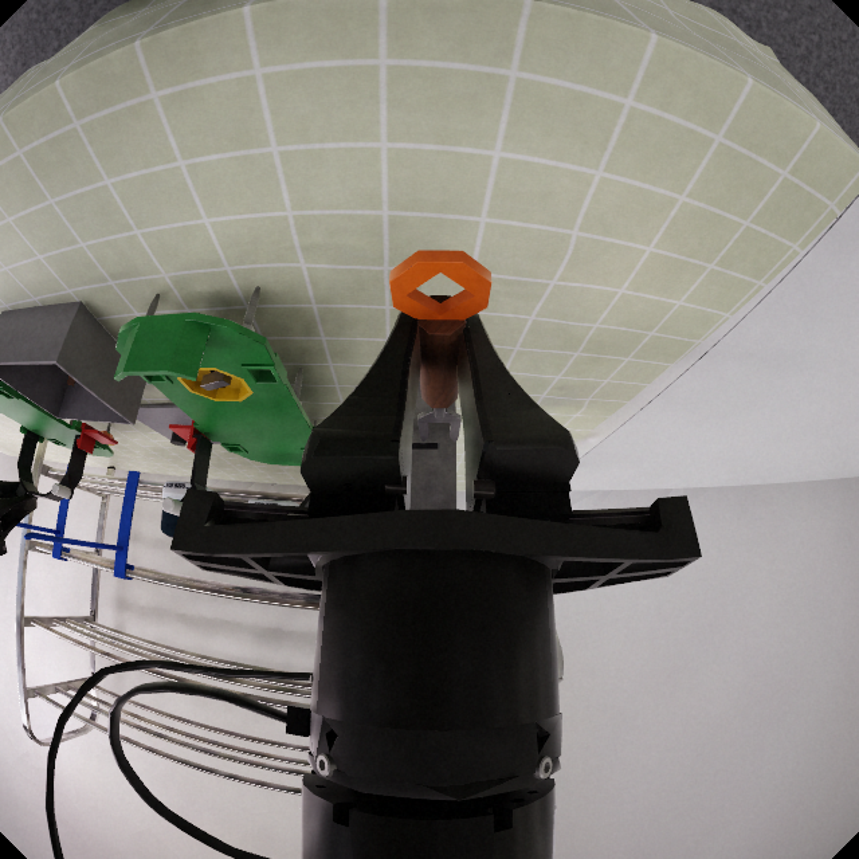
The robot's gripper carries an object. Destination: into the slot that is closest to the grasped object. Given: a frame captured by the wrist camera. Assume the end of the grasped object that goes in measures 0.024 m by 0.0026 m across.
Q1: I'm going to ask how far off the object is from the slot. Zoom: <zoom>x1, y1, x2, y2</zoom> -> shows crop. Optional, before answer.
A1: <zoom>380, 330, 520, 470</zoom>
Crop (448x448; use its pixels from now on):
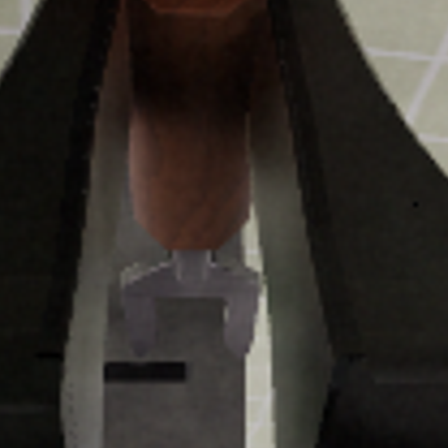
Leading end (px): (190, 353)
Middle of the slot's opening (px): (122, 371)
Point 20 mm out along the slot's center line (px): (115, 338)
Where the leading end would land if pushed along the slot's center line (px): (190, 355)
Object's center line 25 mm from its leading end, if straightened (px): (188, 308)

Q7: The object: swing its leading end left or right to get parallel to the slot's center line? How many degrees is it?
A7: 1 degree right

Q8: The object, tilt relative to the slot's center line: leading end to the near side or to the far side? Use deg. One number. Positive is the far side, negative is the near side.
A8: 1

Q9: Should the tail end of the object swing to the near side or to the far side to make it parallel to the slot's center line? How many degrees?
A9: 1 degree to the far side
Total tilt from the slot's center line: 1 degree
